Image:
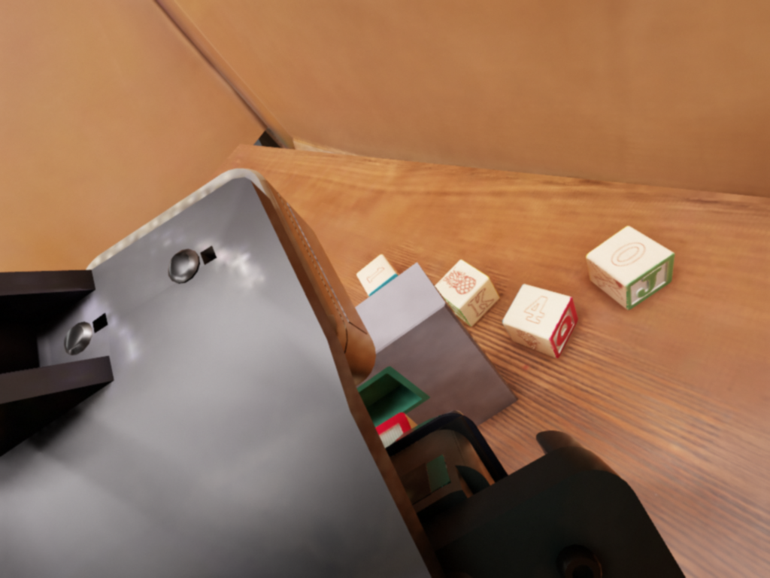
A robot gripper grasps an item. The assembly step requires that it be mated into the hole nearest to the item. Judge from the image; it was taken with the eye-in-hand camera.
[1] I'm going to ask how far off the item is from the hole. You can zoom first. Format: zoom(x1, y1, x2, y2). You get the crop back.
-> zoom(300, 320, 470, 490)
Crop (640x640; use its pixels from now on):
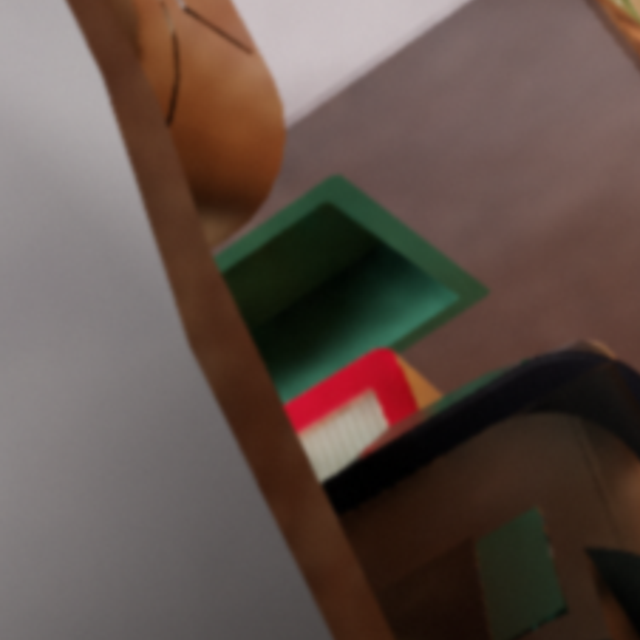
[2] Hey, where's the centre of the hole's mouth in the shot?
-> (284,330)
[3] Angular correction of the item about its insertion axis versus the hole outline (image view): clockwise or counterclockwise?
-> counterclockwise
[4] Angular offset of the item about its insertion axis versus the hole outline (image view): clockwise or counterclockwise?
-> clockwise
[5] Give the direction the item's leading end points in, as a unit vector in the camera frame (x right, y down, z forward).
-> [-0.32, -0.59, 0.74]
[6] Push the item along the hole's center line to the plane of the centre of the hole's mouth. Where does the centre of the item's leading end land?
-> (281,319)
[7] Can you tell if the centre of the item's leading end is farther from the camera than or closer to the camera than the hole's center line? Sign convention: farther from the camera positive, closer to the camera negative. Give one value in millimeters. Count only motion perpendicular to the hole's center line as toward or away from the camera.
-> -2.7
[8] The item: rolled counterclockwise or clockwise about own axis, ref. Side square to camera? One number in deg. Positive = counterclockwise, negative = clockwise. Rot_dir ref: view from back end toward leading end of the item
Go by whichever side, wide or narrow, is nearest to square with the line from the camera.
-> +17
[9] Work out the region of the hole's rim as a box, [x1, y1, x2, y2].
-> [84, 199, 460, 440]
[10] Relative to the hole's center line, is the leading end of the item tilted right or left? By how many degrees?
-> Right, 1 degree
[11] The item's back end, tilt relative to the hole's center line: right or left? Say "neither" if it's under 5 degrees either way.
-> neither
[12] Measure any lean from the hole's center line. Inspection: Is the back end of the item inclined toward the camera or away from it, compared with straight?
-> The back end is inclined 3° toward the camera.
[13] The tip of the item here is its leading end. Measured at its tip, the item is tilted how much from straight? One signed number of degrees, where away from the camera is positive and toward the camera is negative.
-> +3°
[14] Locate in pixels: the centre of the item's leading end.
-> (333,455)
